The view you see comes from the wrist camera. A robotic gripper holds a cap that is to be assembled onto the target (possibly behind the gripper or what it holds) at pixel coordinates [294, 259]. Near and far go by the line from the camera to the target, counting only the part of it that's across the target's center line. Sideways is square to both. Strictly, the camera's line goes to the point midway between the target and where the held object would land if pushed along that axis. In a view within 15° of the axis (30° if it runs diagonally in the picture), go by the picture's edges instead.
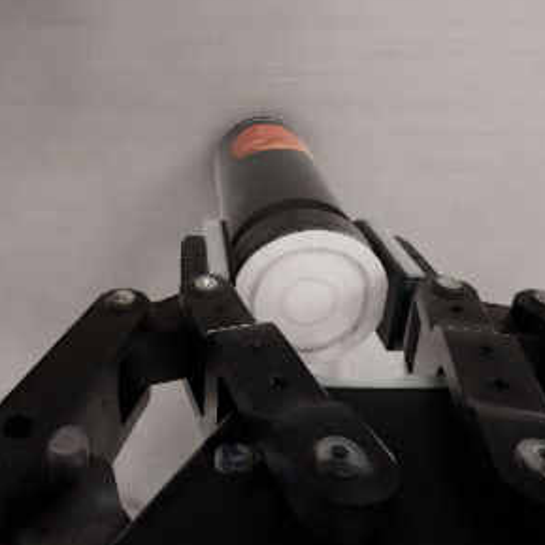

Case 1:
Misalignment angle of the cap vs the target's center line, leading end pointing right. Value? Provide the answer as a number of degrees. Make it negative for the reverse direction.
-1
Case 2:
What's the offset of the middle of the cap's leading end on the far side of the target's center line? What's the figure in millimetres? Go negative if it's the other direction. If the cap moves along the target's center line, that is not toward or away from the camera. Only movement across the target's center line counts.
-3.6
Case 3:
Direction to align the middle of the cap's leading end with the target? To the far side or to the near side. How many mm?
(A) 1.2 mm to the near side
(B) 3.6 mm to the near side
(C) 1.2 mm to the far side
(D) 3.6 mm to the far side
D
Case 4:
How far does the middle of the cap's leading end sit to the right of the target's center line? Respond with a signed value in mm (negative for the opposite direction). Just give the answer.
-0.4
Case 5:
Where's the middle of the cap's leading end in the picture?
(298, 275)
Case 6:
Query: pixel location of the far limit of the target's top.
(312, 312)
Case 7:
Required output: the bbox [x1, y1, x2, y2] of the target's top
[227, 198, 362, 315]
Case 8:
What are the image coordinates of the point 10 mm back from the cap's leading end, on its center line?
(306, 296)
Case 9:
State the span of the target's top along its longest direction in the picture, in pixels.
136
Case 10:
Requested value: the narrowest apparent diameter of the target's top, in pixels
115
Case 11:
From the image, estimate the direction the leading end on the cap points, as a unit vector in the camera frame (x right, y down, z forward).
[0.00, -0.43, 0.91]
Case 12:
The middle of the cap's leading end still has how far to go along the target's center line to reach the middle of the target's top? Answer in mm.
13.9 mm
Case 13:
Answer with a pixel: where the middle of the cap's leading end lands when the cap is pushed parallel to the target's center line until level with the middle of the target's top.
(289, 250)
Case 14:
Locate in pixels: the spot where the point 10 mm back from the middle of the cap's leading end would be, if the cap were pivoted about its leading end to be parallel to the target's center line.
(305, 296)
